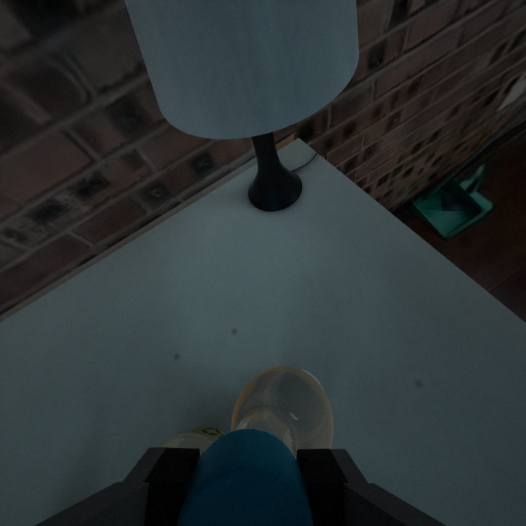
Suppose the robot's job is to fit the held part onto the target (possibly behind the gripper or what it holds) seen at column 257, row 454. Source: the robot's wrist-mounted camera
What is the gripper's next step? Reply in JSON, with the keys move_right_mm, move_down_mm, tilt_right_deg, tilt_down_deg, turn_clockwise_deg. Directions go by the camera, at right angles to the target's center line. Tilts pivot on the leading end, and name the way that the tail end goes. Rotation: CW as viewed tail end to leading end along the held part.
{"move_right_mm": -2.9, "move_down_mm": -0.4, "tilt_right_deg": -13, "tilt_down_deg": -18, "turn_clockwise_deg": 0}
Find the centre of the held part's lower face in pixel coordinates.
(247, 485)
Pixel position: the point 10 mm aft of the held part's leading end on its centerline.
(245, 520)
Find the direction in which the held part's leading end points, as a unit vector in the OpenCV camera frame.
[-0.04, 0.12, 0.99]
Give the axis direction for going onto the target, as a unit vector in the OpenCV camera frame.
[0.20, 0.42, 0.89]
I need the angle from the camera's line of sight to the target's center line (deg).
19 degrees
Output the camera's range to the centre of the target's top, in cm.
11.6 cm
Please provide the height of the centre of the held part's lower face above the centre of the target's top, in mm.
26 mm
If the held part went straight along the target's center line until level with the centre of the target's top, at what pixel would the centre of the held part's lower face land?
(265, 455)
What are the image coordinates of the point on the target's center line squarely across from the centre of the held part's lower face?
(237, 482)
